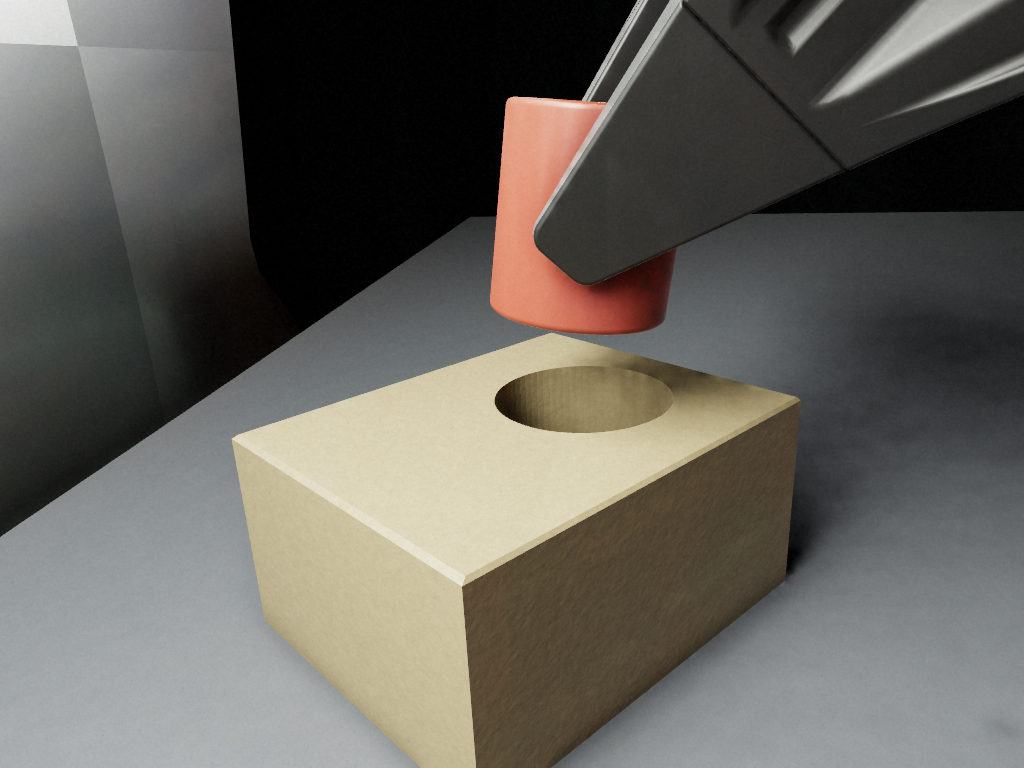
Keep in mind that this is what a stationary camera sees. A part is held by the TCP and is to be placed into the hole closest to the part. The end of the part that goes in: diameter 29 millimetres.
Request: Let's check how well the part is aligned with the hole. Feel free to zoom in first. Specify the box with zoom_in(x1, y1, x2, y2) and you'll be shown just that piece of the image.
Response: zoom_in(270, 0, 810, 540)
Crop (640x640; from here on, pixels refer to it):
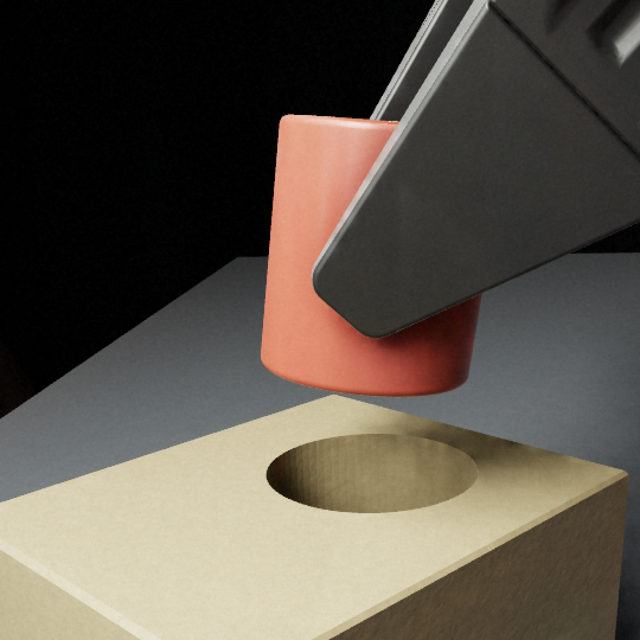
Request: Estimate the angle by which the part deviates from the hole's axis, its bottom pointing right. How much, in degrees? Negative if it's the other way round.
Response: -7
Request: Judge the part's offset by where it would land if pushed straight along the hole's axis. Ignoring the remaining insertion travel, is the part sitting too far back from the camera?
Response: No.
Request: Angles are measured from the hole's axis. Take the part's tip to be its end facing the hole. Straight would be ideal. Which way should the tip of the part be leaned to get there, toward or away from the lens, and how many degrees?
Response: Away from the lens, 2°
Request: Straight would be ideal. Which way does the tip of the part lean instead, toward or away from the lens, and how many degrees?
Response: Toward the lens, 2°
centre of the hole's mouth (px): (371, 469)
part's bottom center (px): (364, 370)
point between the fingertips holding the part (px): (338, 296)
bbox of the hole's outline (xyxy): [266, 433, 478, 513]
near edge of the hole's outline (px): (372, 513)
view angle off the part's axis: 77 degrees
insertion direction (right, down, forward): [0.04, 0.94, 0.35]
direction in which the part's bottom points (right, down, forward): [-0.07, 0.94, 0.32]
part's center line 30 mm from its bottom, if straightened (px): (360, 140)
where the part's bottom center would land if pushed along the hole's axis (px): (365, 477)
